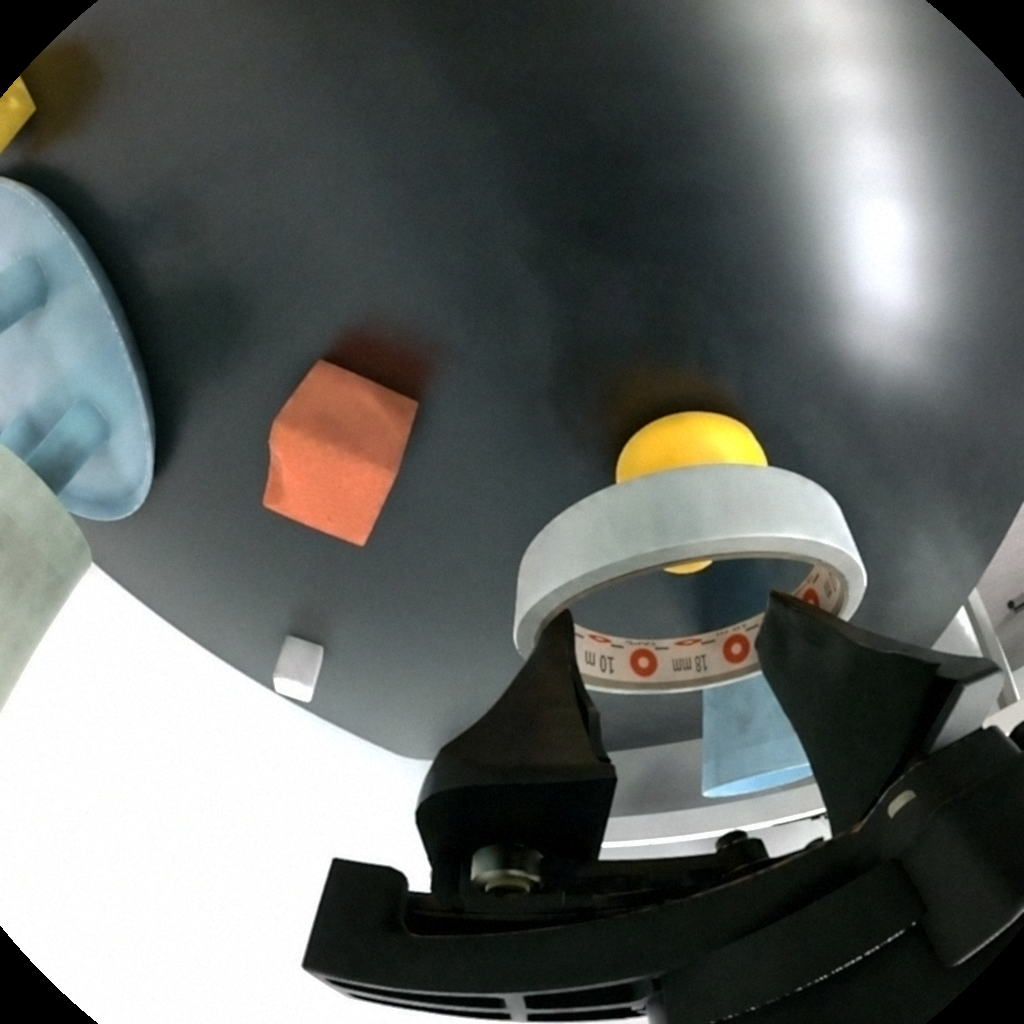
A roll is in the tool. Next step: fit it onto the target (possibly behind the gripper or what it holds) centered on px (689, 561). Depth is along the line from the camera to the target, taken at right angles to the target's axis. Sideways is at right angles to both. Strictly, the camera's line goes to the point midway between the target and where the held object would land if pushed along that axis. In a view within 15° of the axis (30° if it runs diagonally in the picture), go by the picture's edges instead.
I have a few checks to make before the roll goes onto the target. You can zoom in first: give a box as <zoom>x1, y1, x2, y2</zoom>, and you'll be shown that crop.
<zoom>400, 320, 920, 840</zoom>
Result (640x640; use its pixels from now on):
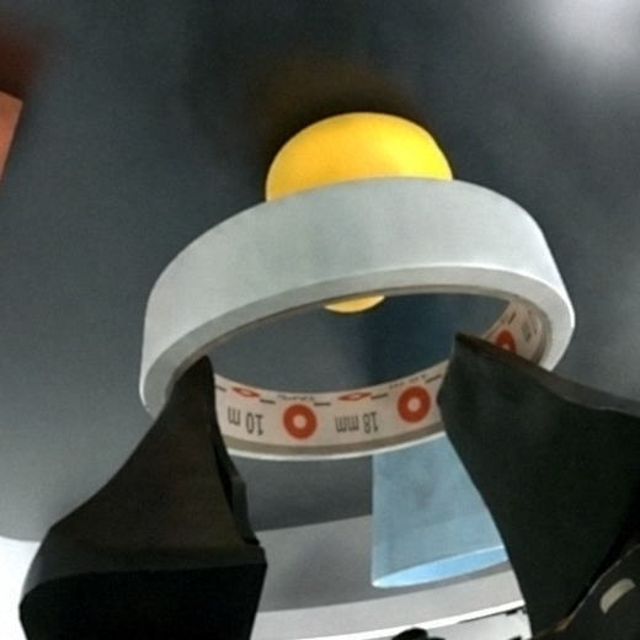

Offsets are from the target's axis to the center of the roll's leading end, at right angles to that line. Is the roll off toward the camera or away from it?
away

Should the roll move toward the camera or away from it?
toward

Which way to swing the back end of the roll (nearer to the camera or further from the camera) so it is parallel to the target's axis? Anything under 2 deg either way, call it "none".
nearer

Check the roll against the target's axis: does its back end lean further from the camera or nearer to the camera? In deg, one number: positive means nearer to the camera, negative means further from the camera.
-3
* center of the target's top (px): (355, 296)
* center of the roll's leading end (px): (351, 320)
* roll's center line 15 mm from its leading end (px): (360, 383)
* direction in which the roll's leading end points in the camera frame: [0.07, -0.77, 0.63]
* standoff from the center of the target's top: 4 mm
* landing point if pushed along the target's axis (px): (348, 305)
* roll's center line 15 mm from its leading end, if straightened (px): (363, 381)
